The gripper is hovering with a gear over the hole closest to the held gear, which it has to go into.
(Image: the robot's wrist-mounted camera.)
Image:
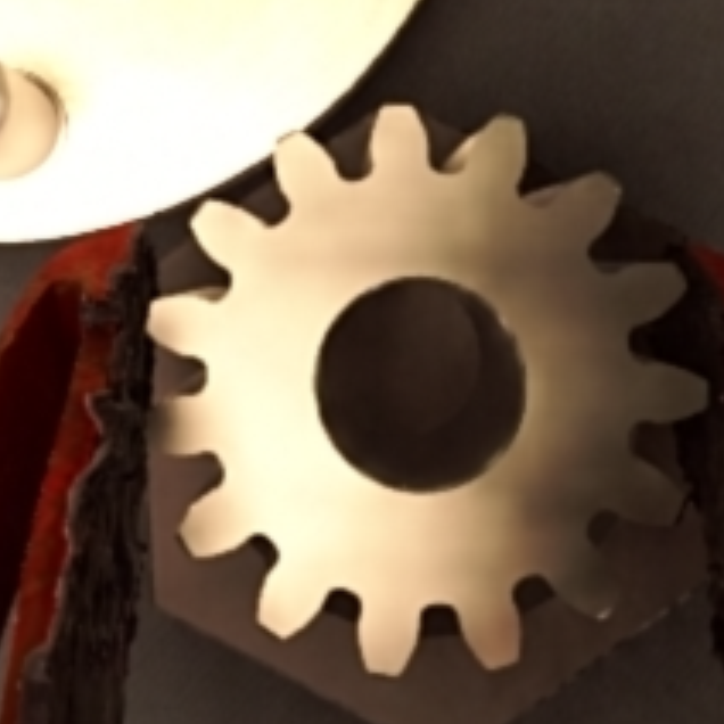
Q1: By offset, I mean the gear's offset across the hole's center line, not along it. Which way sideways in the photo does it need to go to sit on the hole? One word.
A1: right
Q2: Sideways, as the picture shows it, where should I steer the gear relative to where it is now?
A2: Further right
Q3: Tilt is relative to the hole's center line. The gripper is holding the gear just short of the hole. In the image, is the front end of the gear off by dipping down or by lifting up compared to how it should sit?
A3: up
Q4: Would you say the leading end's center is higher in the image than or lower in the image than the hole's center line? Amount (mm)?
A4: 6.9 mm higher
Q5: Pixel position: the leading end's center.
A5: [399, 355]
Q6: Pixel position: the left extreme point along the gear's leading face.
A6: [178, 354]
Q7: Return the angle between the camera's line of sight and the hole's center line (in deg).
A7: 7
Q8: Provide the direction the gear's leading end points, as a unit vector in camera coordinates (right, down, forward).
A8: [0.04, 0.10, 0.99]
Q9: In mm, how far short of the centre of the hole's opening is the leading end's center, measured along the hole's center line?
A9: Hard to tell when looking along the axis: probably 3 to 17 mm. A side view would help.
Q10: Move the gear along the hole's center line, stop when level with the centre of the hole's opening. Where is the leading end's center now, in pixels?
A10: [393, 350]
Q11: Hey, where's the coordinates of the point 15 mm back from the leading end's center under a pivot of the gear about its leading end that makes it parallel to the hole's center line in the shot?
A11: [409, 361]
